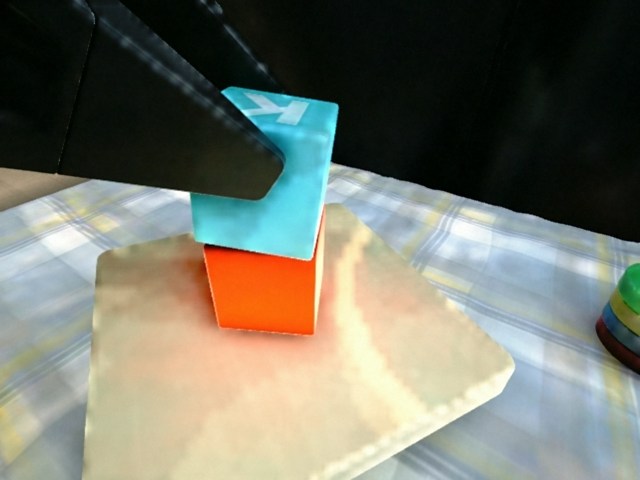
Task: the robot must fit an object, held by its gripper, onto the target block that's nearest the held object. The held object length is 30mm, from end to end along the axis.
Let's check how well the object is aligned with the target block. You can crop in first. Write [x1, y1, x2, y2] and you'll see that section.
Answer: [120, 60, 350, 290]
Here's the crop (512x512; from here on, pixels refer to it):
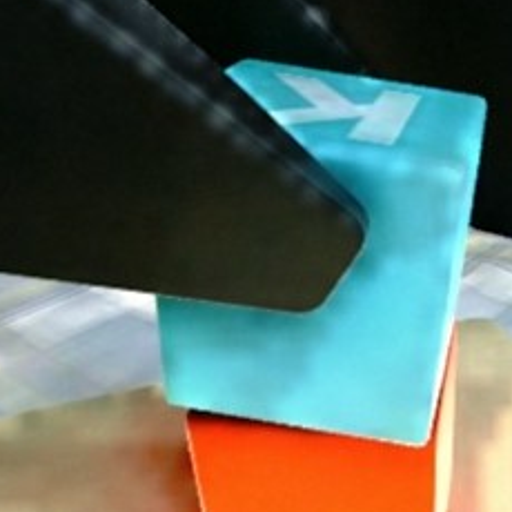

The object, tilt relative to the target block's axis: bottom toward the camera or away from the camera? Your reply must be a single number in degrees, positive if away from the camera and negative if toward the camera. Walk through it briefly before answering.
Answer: If it were straight, the object would be seen about 59° from end-on
It's seen about 57° from end-on
Its tail end leans 59 - 57 = 2° toward the camera, so its bottom points away from the camera
Answer: 2

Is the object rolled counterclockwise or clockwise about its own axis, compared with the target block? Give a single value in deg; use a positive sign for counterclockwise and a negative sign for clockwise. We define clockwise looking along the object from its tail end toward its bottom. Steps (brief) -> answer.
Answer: Across its bottom, its midline runs from (210, 340) to (441, 379)
Matched to the target block, that would run from (209, 341) to (441, 377)
So it's rolled about 1° clockwise
Answer: -1

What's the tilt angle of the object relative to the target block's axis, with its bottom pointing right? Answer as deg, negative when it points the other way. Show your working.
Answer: Bottom at (325, 359)
30 mm back along its center line: (336, 110)
If it were straight, that would be at (307, 107)
The difference has a component of 29.3 px right
At about 9.94 px/mm, that's 29.3 / 9.94 = 2.9 mm
Its tail end leans asin(2.9 / 30) = 6° that way, so its bottom points left
Answer: -6

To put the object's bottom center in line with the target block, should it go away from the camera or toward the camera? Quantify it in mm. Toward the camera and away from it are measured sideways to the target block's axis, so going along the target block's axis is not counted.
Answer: 2.6 mm away

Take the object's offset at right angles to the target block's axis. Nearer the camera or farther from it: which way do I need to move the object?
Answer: Farther from it.

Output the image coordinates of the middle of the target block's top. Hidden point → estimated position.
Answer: (334, 358)

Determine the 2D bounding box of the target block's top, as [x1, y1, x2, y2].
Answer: [178, 299, 457, 436]

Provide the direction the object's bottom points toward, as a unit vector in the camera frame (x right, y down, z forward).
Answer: [-0.13, 0.81, 0.57]

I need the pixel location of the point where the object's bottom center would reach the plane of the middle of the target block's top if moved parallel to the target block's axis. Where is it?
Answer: (326, 369)
